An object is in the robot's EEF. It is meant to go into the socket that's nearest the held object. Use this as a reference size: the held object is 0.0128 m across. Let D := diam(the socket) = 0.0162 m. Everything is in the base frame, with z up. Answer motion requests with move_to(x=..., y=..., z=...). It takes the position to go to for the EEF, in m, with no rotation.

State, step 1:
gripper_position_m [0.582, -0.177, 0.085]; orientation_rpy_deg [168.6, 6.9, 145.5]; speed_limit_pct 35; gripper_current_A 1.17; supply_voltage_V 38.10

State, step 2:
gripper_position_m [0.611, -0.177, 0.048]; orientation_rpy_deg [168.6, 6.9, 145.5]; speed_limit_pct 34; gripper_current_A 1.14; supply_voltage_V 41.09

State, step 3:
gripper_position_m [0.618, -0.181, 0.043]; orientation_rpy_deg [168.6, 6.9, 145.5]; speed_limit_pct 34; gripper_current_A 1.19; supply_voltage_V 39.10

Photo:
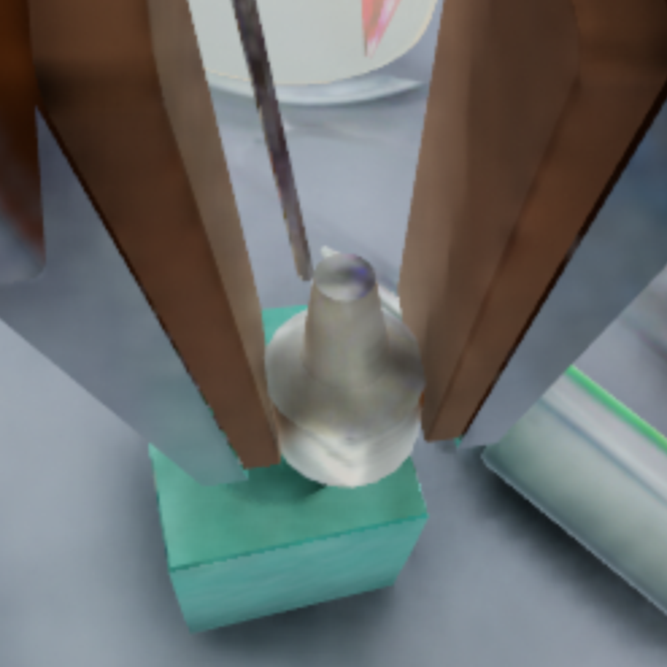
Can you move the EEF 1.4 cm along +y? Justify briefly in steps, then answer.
Now at [0.618, -0.181, 0.043]
Move by [0.000, 0.014, 0.000]
x: 0.618 + 0.000 = 0.618
y: -0.181 + 0.014 = -0.167
z: 0.043 + 0.000 = 0.043
Answer: move_to(x=0.618, y=-0.167, z=0.043)
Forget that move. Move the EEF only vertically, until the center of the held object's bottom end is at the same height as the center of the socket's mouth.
move_to(x=0.618, y=-0.181, z=0.028)
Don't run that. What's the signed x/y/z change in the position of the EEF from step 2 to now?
[0.007, -0.004, -0.005]
